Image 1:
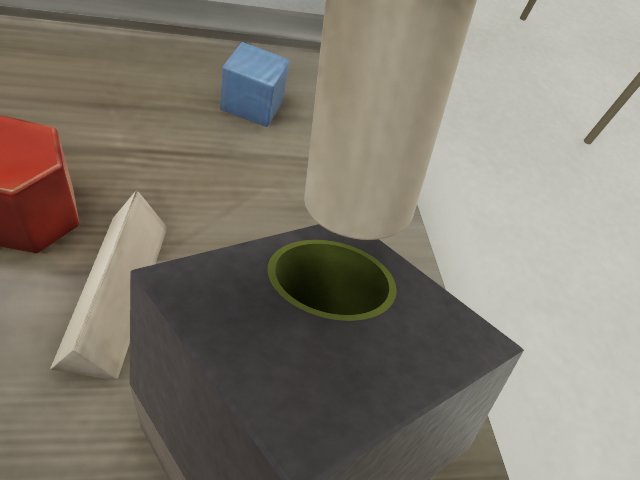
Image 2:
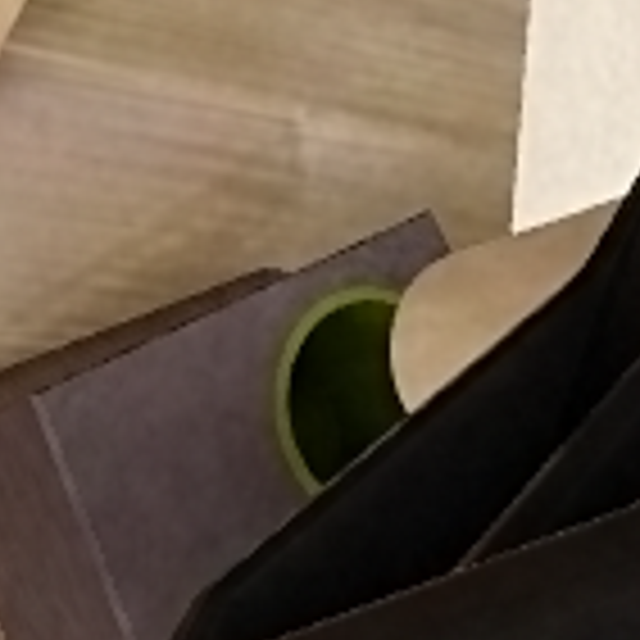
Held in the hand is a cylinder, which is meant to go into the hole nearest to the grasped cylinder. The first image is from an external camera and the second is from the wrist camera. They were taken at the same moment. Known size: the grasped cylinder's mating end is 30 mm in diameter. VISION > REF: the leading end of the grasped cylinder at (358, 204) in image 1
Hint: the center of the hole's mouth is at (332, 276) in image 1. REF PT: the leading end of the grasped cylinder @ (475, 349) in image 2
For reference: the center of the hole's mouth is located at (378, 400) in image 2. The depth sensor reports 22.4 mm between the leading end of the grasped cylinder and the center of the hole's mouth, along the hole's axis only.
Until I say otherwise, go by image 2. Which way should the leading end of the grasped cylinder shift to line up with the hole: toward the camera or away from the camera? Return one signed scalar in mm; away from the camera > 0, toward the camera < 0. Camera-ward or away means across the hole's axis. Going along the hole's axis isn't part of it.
-3.8
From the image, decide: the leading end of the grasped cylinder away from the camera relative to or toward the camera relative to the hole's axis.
away
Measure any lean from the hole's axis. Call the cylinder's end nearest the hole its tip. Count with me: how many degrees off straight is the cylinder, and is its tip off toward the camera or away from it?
10 degrees, away from the camera.
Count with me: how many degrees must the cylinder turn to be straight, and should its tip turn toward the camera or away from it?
10 degrees, toward the camera.
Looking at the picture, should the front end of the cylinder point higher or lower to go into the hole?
lower
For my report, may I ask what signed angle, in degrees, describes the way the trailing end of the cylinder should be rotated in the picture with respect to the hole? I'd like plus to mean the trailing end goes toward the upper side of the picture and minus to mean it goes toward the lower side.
+6°
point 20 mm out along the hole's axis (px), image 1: (348, 216)
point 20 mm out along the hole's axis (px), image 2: (451, 370)
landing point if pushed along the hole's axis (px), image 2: (393, 383)
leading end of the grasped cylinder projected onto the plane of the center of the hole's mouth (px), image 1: (340, 270)
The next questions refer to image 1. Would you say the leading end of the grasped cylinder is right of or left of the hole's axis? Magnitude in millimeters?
right, 1.8 mm
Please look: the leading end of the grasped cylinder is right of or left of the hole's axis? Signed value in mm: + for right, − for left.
1.8
